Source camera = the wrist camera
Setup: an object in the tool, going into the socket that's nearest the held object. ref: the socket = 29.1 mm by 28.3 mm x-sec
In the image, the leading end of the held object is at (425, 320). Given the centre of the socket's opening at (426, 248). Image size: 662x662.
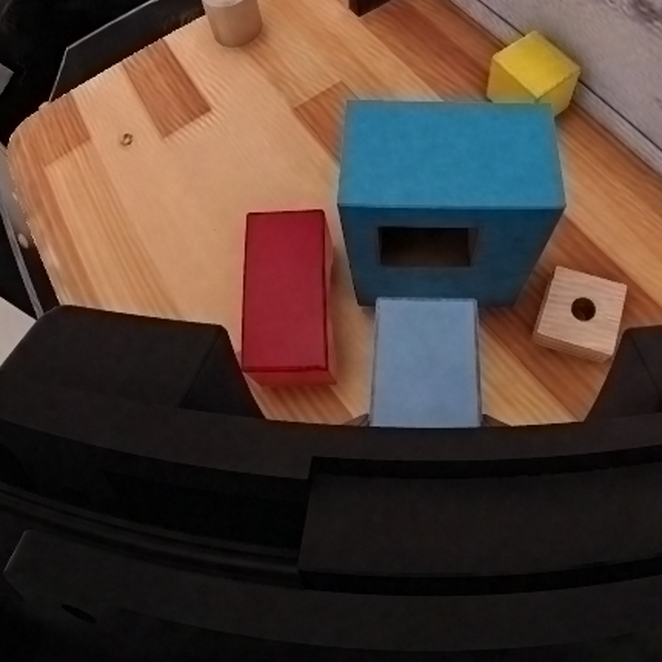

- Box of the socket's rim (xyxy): [377, 226, 480, 266]
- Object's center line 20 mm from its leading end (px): (425, 381)
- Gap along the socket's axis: 20.4 mm
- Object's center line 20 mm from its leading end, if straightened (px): (425, 386)
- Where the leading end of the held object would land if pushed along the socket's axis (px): (425, 257)
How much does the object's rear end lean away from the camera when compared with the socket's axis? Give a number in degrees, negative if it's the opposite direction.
-13
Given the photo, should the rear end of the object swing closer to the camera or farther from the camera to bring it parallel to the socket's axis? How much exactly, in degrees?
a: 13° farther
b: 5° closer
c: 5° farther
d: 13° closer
a
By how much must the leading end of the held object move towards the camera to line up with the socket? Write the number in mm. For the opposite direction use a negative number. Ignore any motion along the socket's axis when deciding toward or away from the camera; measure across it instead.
+6.7
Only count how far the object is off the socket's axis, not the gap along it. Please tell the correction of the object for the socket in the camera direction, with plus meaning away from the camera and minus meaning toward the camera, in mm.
-6.7 mm
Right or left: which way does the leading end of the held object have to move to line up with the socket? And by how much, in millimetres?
0.3 mm right
